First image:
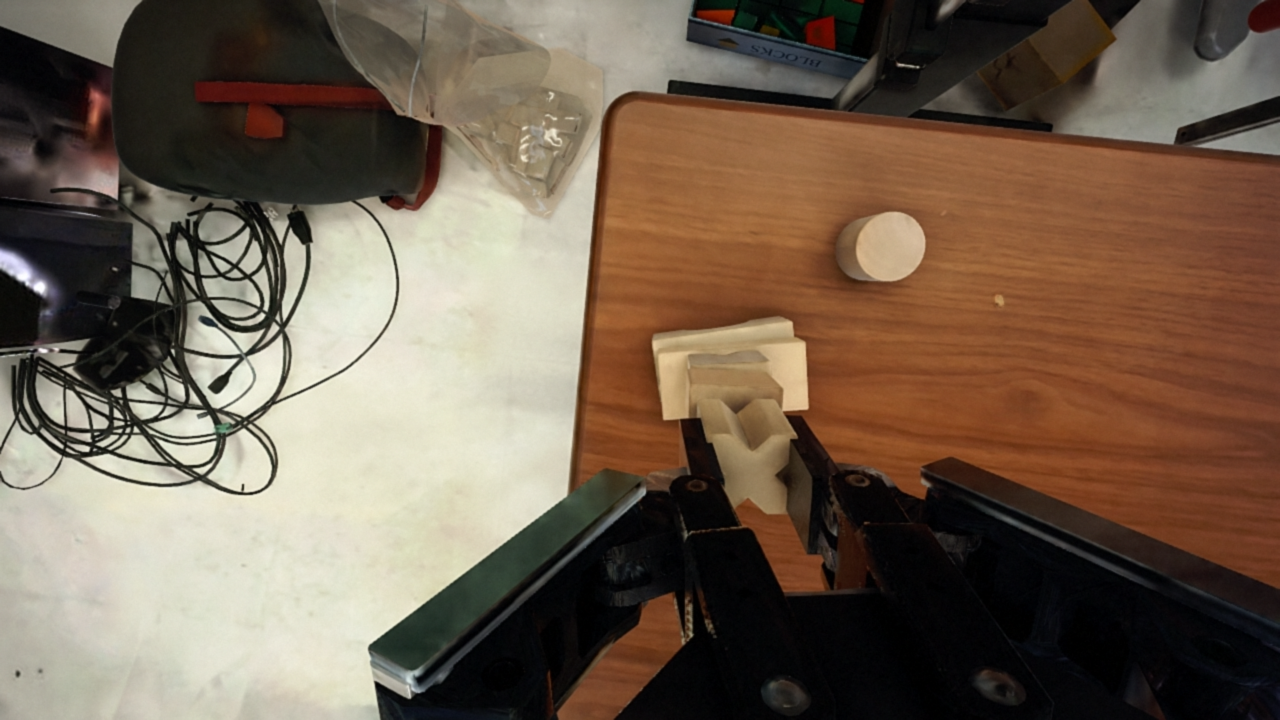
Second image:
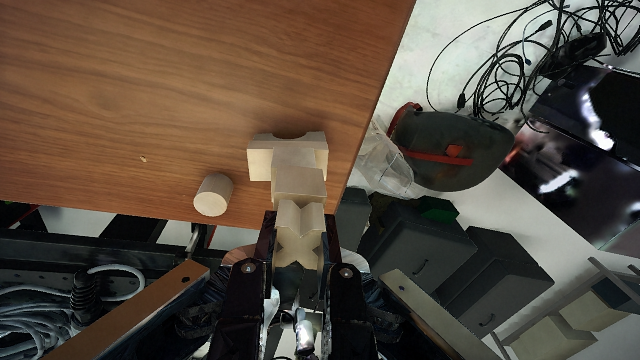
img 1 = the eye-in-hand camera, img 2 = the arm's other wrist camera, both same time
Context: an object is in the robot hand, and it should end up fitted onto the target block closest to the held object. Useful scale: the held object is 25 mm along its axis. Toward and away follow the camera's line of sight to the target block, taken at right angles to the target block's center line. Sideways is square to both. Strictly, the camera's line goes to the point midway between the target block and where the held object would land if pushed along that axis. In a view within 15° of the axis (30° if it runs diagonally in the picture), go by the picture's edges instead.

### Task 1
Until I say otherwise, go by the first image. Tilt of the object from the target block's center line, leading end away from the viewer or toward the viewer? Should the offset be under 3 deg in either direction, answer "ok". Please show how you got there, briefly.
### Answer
If it were straight, the object would be seen about 17° from end-on
It's seen about 27° from end-on
Its tail end leans 27 - 17 = 10° away from the viewer, so its leading end points toward the viewer
Answer: toward
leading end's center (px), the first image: (734, 434)
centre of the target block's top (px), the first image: (734, 430)
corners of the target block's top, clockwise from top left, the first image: (689, 383), (784, 387), (778, 477), (685, 473)
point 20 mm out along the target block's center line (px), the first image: (742, 450)
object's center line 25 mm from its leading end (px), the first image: (750, 475)
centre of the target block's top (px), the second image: (298, 214)
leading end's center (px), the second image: (299, 219)
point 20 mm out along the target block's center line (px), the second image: (298, 241)
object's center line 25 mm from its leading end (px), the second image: (297, 249)
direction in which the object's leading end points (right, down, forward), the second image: [-0.05, -0.42, 0.91]
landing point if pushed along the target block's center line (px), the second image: (299, 214)
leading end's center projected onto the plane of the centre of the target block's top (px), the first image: (732, 431)
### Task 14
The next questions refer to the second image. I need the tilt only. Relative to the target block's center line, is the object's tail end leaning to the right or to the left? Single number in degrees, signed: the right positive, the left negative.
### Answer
-2
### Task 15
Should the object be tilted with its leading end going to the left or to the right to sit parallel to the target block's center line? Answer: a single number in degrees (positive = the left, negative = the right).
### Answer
2
